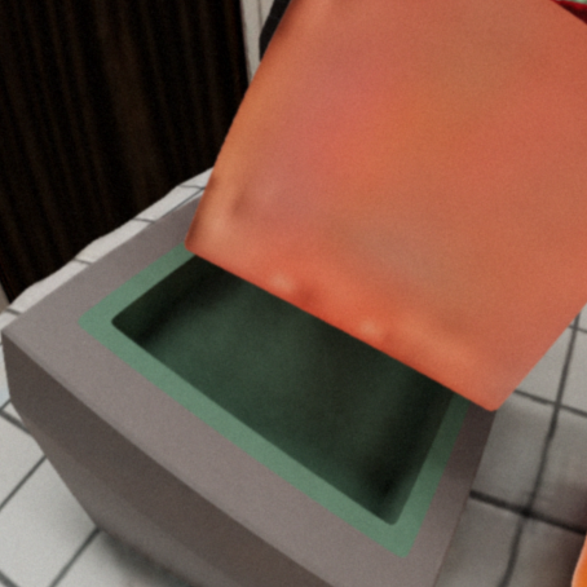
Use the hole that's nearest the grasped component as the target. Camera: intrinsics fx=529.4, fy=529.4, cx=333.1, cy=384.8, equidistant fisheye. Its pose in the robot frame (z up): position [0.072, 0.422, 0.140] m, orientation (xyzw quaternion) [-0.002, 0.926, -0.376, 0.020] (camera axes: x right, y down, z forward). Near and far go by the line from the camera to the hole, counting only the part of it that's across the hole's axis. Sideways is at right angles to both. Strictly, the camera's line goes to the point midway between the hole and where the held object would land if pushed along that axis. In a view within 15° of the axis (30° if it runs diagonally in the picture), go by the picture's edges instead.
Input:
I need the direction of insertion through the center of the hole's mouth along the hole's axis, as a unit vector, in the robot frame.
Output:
[0.44, -0.12, -0.89]
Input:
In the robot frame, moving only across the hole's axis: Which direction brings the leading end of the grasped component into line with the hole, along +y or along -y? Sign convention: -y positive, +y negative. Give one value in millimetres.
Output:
-13.8
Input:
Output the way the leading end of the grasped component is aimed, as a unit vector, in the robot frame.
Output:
[0.48, 0.12, -0.87]
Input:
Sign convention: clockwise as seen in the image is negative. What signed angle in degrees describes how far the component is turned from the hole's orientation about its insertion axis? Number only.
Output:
11
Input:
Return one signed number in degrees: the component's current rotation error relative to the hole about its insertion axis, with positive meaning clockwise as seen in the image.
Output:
-11
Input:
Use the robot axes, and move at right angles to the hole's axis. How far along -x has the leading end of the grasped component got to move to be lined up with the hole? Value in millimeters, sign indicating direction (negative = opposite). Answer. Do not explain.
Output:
-4.9
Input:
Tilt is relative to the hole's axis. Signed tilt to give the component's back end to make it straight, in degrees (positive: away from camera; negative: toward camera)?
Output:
-14°
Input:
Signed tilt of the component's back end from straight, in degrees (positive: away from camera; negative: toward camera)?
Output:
+14°
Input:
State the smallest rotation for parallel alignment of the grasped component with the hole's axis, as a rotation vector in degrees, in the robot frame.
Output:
[-12, 3, -6]
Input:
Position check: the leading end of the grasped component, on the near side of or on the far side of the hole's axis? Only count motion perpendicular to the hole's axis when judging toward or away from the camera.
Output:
far side
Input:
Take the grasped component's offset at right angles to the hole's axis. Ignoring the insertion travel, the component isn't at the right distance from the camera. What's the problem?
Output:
It's too far from the camera.
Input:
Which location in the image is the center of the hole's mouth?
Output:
[325, 328]
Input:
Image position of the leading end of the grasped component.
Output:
[363, 268]
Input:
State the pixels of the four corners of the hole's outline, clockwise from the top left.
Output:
[108, 321], [279, 195], [477, 336], [394, 530]
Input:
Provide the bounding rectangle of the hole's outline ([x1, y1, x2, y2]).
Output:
[108, 195, 477, 530]
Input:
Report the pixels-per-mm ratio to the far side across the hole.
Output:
2.9
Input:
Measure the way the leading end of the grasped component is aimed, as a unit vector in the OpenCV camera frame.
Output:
[-0.45, 0.70, 0.56]
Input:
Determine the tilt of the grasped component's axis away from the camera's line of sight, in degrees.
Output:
69°
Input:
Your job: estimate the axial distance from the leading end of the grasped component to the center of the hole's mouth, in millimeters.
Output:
9.9 mm
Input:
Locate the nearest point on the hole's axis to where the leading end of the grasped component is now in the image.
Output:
[343, 300]
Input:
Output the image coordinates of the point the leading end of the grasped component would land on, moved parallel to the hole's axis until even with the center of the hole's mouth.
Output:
[346, 295]
